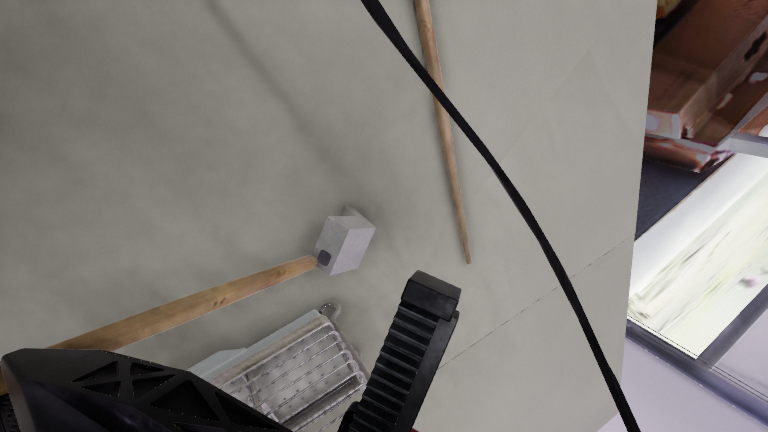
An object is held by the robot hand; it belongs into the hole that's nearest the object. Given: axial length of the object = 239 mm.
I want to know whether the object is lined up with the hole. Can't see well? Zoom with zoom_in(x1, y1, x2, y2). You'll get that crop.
zoom_in(260, 210, 360, 310)
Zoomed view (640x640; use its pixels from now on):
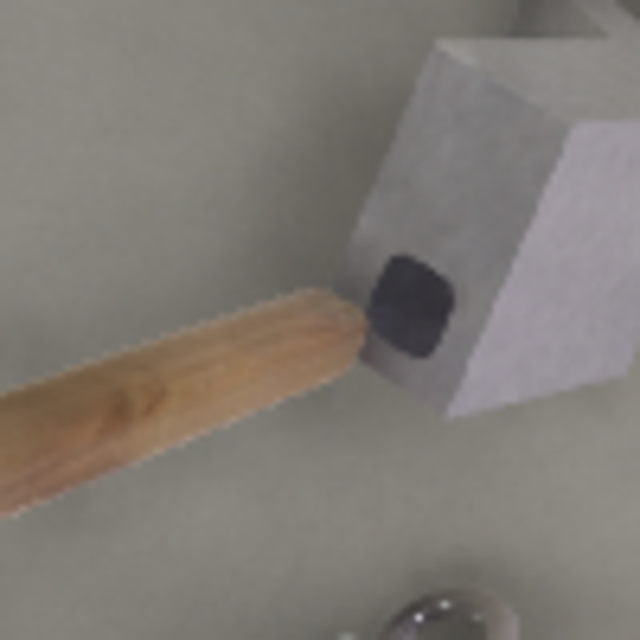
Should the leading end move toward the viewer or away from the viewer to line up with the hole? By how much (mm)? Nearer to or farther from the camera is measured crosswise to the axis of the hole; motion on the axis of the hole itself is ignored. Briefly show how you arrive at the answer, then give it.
Leading end at (333, 328), hole at (410, 306)
Gap along the axis ≈ 1.1 mm
Pushed straight in, it lands at (340, 327)
Its miss has a component of 73.1 px away from the viewer
Scale that way ≈ 8.84 px/mm
Offset = 73.1 / 8.84 = 8.3 mm
Final answer: Toward, 8.3 mm
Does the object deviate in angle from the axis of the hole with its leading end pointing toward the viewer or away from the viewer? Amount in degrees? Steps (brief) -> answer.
If it were straight, the object would be seen about 35° from end-on
It's seen about 28° from end-on
Its rear end leans 35 - 28 = 7° toward the viewer, so its leading end points away from the viewer
Final answer: Away, 7°
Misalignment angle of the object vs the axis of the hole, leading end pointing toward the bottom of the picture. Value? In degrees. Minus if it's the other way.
-5
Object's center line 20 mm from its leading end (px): (231, 367)
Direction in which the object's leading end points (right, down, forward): [0.27, -0.06, 0.96]
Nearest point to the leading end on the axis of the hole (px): (404, 307)
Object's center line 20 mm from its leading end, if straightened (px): (201, 352)
